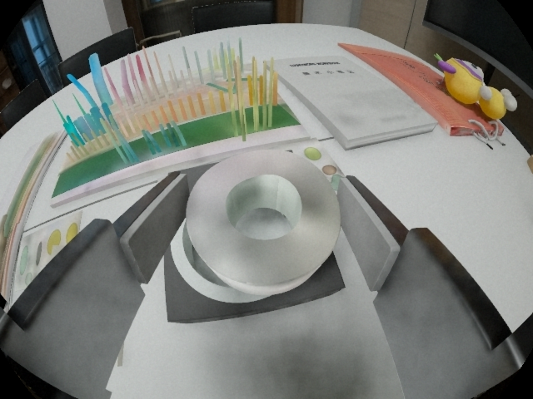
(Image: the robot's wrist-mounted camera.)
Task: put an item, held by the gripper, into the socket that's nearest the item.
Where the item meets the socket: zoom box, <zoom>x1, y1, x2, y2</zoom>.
<zoom>120, 70, 430, 380</zoom>
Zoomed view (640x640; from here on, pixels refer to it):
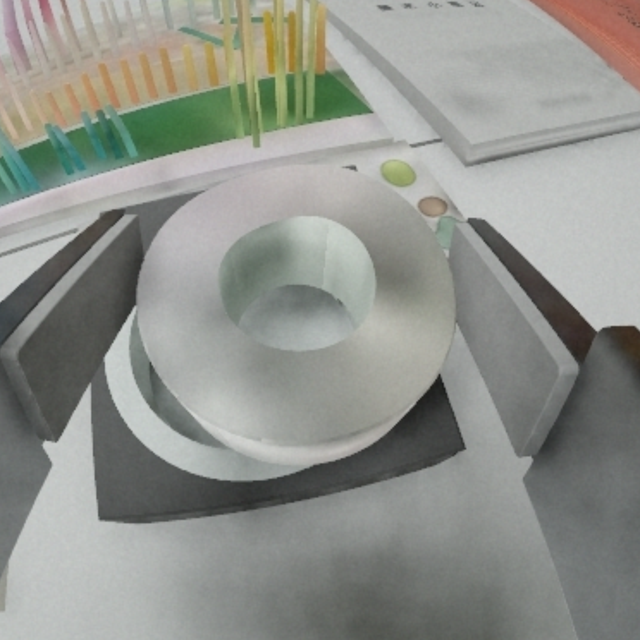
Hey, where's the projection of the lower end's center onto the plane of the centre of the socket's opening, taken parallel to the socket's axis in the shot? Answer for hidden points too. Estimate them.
x=298, y=346
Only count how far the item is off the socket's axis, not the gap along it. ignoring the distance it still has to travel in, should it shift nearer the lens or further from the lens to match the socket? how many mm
further from the lens, 8 mm
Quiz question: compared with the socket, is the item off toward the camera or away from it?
Toward it
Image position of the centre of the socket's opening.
x=244, y=330
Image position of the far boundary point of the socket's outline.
x=230, y=236
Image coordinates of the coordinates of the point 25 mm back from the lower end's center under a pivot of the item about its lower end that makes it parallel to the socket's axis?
x=294, y=286
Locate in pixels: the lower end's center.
x=297, y=337
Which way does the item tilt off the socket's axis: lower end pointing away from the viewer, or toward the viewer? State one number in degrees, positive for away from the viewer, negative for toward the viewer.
+1
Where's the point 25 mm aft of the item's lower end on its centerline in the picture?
x=298, y=287
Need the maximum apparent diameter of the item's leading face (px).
253 px
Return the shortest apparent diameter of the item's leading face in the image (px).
230 px
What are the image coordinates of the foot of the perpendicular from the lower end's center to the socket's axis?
x=241, y=320
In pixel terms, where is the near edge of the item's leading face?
x=326, y=463
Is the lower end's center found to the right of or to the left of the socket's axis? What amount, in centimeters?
Right, 1.4 cm
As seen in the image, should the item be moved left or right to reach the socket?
Left
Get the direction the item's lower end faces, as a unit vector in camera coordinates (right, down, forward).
[-0.01, 0.55, 0.84]
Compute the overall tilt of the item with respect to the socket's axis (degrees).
2 degrees
